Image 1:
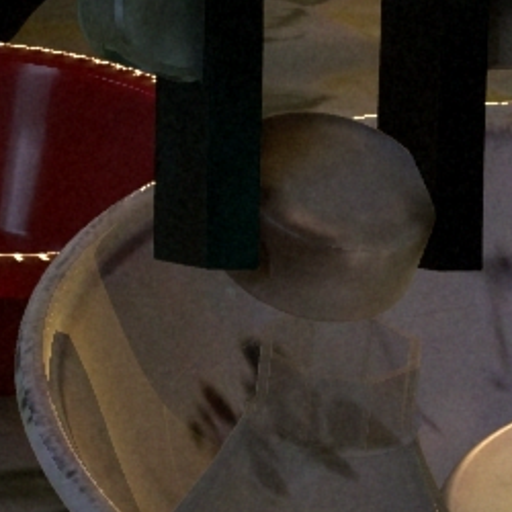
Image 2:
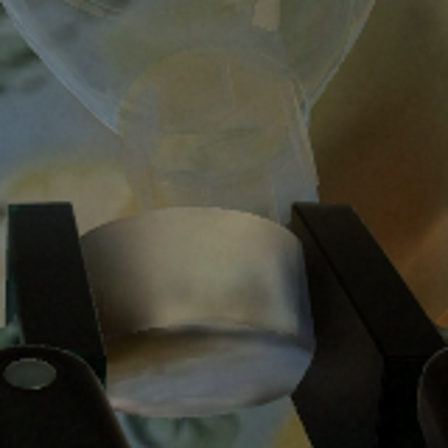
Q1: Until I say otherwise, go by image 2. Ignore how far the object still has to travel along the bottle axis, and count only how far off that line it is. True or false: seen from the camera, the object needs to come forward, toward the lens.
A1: False

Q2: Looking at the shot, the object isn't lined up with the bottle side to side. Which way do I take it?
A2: Right

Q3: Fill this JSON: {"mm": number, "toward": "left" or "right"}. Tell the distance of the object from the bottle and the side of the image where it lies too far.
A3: {"mm": 5.9, "toward": "left"}

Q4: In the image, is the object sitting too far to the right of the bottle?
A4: No

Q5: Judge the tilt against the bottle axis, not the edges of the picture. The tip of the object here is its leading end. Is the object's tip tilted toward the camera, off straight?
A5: Yes.

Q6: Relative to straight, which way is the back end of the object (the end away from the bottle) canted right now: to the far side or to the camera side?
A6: Far side
